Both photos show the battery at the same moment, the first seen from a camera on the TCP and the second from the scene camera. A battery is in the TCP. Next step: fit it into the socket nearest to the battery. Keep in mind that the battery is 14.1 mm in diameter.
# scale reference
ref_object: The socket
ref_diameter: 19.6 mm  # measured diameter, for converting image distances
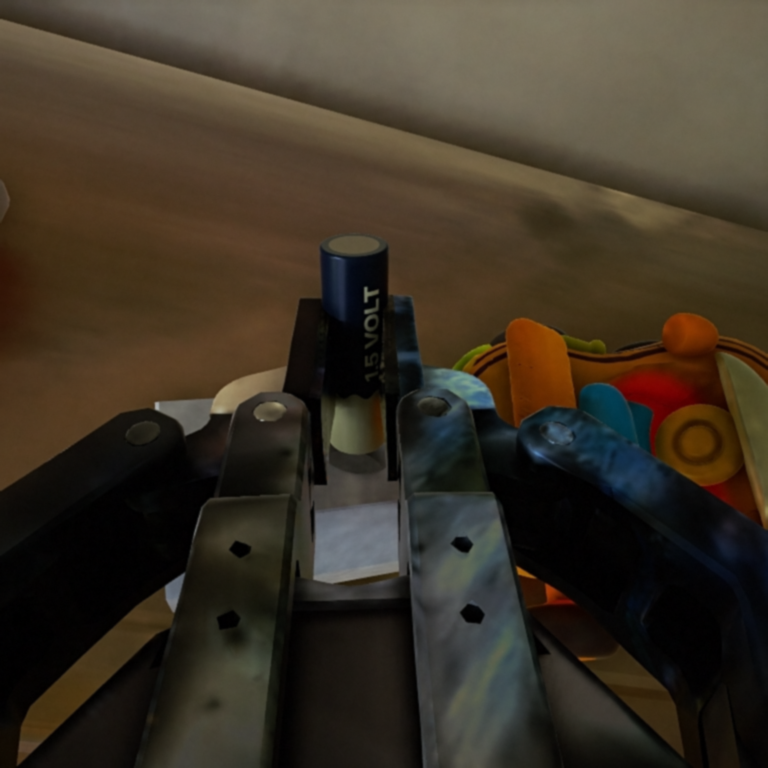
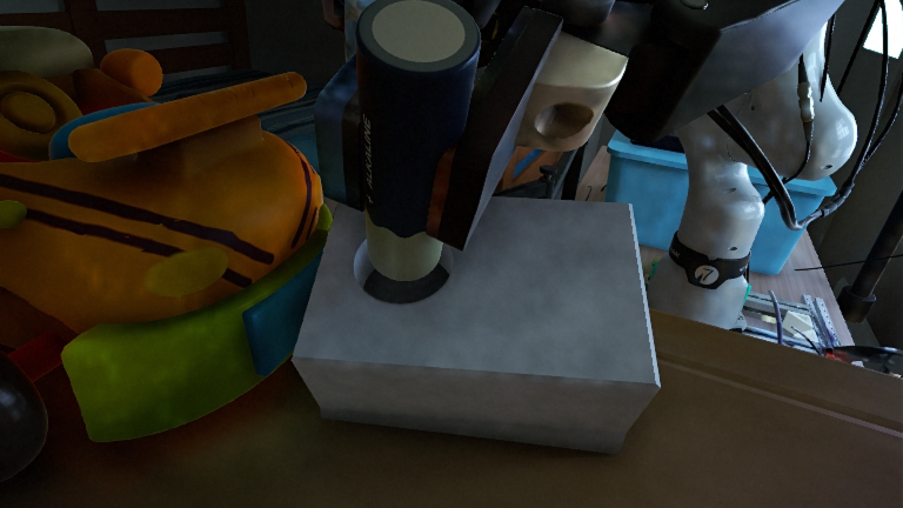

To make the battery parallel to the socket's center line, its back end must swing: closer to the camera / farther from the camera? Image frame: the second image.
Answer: farther
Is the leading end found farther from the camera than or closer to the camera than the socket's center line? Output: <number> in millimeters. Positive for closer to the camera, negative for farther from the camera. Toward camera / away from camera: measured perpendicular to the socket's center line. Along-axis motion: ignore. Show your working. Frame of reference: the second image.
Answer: The second image: leading end at (404, 252), socket at (403, 261)
The first image: leading end at (357, 440), socket at (356, 445)
Let g be the gap along the axis, d the offset away from the second image's camera, and s the offset to the right in the second image
s ≈ 0.4 mm
In the second image it looks 1.7 mm out along the axis: 0.59 g + 0.81 d = 1.7
In the first image it looks 1.2 mm out along the axis: 0.74 g - 0.52 d - 0.43 s = 1.2
Solving: g = 2.2 mm, d = 0.5 mm
Answer: -0.5
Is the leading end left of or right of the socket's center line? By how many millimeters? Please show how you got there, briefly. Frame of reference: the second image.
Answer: Leading end at (404, 252), socket at (403, 261)
Gap along the axis ≈ 2.2 mm
Pushed straight in, it lands at (405, 259)
Its miss has a component of 2.2 px right
Scale that way ≈ 5.08 px/mm
Offset = 2.2 / 5.08 = 0.4 mm
Answer: right, 0.4 mm
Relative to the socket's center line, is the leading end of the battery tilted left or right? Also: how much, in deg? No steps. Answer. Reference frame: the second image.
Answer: left, 6 deg
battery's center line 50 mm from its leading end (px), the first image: (354, 246)
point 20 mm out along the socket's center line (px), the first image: (370, 382)
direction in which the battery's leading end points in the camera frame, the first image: [-0.01, 0.84, 0.55]
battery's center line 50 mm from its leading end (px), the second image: (418, 33)
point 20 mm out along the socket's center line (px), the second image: (392, 191)
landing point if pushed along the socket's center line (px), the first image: (356, 447)
